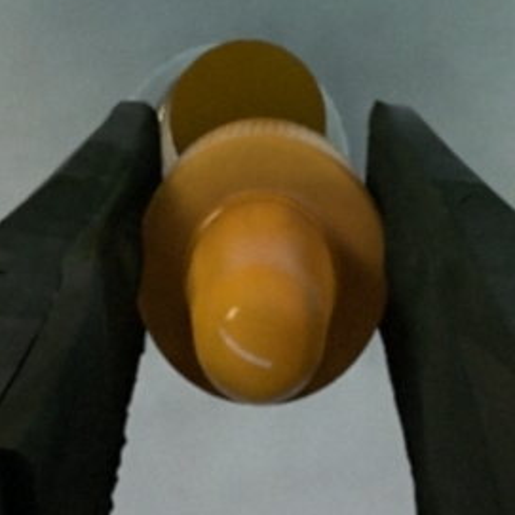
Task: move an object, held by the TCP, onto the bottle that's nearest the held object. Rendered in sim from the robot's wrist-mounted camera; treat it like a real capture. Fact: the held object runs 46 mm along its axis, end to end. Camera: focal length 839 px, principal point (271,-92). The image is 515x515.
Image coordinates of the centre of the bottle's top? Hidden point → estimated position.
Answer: (248,116)
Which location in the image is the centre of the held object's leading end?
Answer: (262,233)
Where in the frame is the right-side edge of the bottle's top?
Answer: (327,117)
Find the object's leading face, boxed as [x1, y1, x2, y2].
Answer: [150, 117, 375, 354]
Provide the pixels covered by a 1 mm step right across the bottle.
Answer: 6.2
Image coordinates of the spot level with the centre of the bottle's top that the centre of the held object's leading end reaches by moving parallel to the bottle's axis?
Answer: (256,235)
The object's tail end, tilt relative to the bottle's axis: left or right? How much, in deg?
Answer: left, 4.6°
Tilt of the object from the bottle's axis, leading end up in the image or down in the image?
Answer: up
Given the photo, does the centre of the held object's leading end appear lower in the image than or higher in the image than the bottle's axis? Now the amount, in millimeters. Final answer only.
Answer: lower, 17.8 mm
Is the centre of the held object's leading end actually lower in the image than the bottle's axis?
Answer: yes
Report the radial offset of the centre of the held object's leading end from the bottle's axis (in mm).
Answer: 17.8 mm
